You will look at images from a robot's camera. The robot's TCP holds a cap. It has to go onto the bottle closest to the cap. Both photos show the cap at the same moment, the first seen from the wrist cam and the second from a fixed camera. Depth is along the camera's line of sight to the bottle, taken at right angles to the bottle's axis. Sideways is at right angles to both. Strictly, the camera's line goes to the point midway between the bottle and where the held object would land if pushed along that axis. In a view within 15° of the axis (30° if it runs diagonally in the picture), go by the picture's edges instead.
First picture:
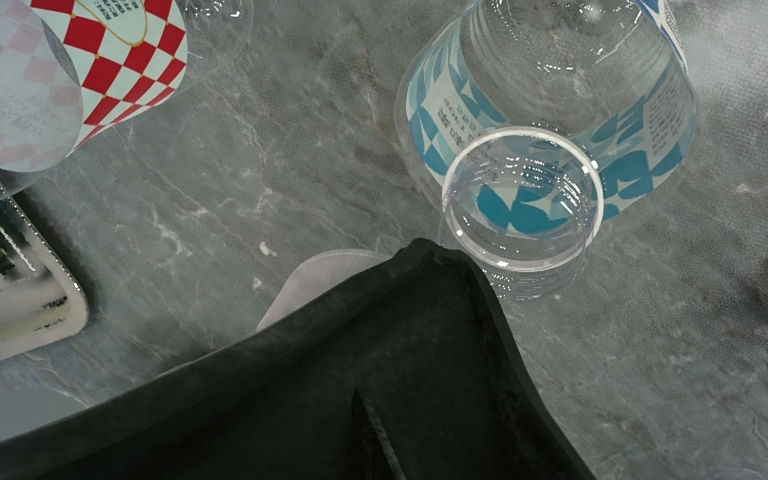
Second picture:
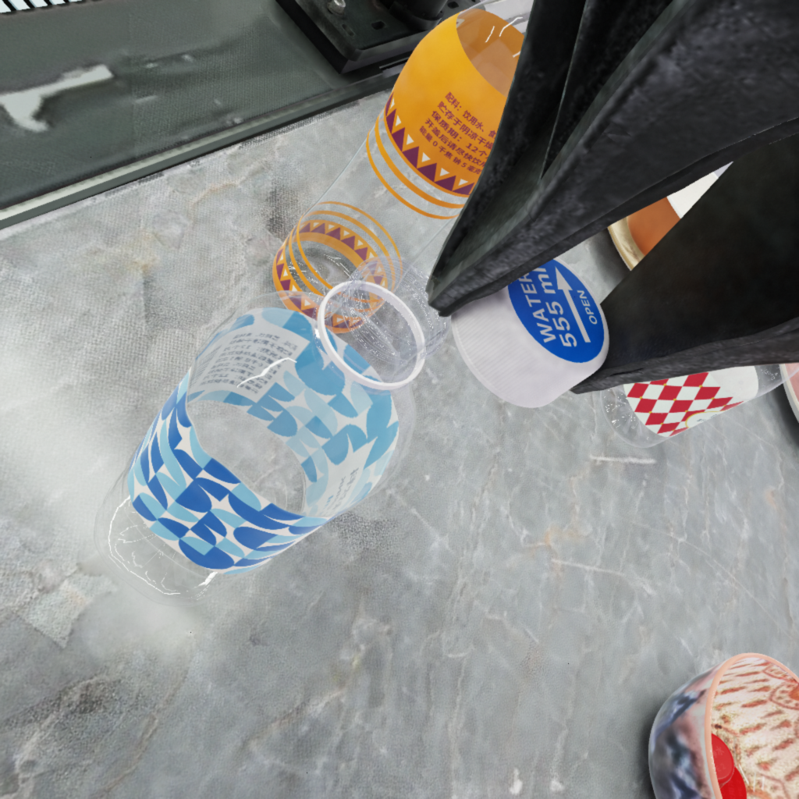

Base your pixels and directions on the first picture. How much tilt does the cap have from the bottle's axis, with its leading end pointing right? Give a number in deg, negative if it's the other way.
0

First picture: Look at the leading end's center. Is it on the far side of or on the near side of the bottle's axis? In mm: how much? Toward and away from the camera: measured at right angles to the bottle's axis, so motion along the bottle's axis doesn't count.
Far side, 14.1 mm
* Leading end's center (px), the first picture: (367, 327)
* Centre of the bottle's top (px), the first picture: (507, 243)
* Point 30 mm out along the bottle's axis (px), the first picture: (476, 358)
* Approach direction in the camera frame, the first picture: [0.28, -0.51, 0.82]
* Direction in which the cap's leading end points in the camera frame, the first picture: [0.28, -0.50, 0.82]
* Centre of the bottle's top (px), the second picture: (406, 301)
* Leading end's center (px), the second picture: (509, 342)
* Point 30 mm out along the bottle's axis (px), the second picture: (486, 222)
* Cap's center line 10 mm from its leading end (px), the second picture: (541, 318)
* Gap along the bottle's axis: 16.9 mm
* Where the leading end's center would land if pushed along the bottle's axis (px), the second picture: (462, 378)
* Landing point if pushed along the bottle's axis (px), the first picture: (394, 271)
